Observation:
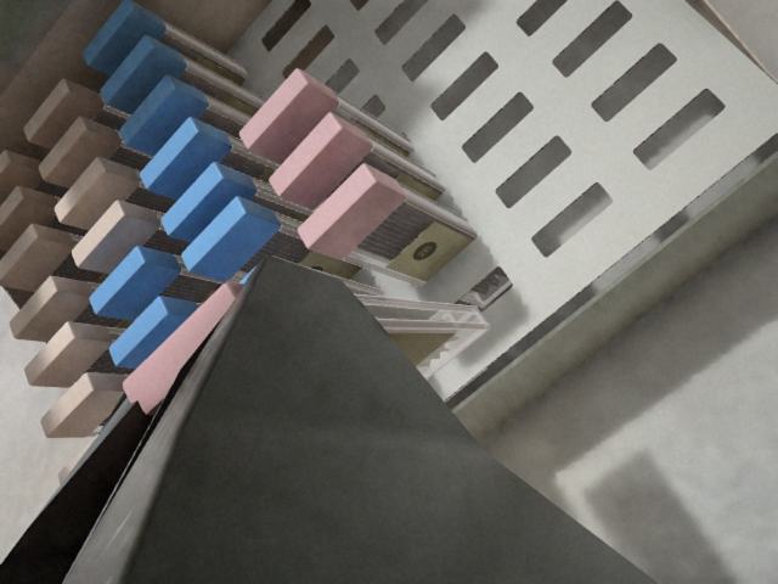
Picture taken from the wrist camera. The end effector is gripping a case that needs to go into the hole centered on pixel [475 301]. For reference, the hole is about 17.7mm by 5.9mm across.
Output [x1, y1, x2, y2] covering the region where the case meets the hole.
[310, 210, 570, 470]
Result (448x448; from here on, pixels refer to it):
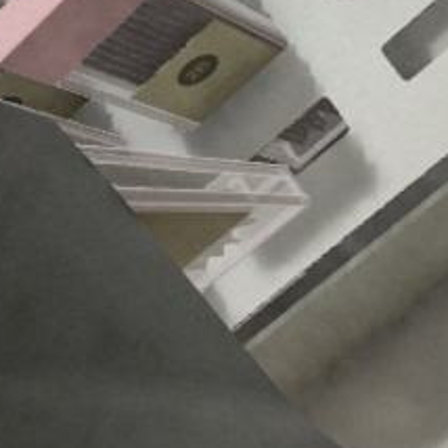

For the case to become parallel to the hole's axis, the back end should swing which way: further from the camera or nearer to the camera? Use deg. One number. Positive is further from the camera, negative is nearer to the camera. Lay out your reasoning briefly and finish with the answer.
Leading end at (240, 233)
20 mm back along its center line: (160, 235)
If it were straight, that would be at (143, 211)
The difference has a component of 21.3 px nearer to the camera
At about 8.74 px/mm, that's 21.3 / 8.74 = 2.4 mm
Its back end leans asin(2.4 / 20) = 7° that way, so its leading end points further from the camera
Answer: 7

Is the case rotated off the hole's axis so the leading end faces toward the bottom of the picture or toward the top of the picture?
Up

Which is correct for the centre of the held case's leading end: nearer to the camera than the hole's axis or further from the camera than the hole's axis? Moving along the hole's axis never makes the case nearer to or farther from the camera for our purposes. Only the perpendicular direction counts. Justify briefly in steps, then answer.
Leading end at (240, 233), hole at (285, 157)
Gap along the axis ≈ 17.6 mm
Pushed straight in, it lands at (308, 248)
Its miss has a component of 47.4 px nearer to the camera
Scale that way ≈ 7.39 px/mm
Offset = 47.4 / 7.39 = 6.4 mm
Answer: Nearer
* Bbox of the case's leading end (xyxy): [167, 163, 316, 301]
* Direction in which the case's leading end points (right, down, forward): [0.45, 0.05, 0.89]
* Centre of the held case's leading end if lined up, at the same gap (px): (216, 133)
